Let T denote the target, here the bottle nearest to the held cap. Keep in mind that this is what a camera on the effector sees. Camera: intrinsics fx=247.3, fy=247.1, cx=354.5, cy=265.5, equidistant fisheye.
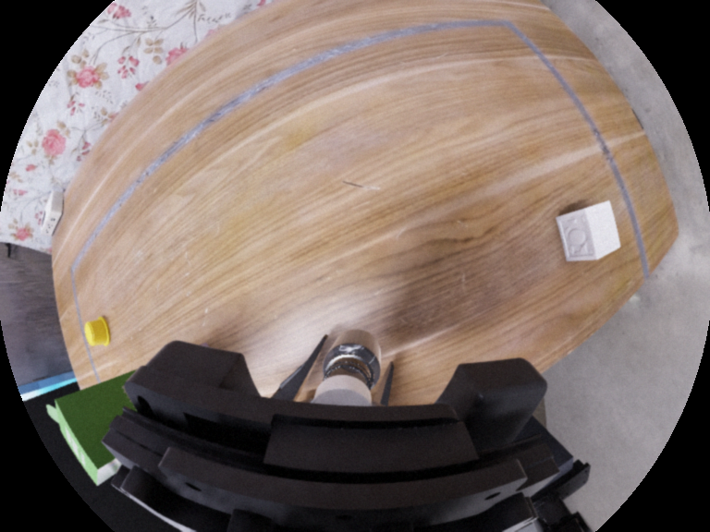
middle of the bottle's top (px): (346, 386)
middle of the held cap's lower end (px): (343, 399)
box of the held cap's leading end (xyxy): [315, 374, 371, 420]
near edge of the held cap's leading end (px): (350, 375)
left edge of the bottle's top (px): (322, 379)
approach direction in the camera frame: [0.10, 0.02, 0.99]
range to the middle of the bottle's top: 17.5 cm
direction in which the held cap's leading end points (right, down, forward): [0.01, 0.00, 1.00]
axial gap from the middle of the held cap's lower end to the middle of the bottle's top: 7 mm
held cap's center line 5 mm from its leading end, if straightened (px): (341, 402)
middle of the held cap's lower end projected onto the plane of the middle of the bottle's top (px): (344, 394)

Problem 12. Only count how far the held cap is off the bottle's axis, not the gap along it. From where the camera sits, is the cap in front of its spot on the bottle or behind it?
behind

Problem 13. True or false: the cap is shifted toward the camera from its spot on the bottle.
False

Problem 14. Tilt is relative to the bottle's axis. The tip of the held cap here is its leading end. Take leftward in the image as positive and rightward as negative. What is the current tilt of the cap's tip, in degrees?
5.4°

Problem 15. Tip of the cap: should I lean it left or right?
Right.
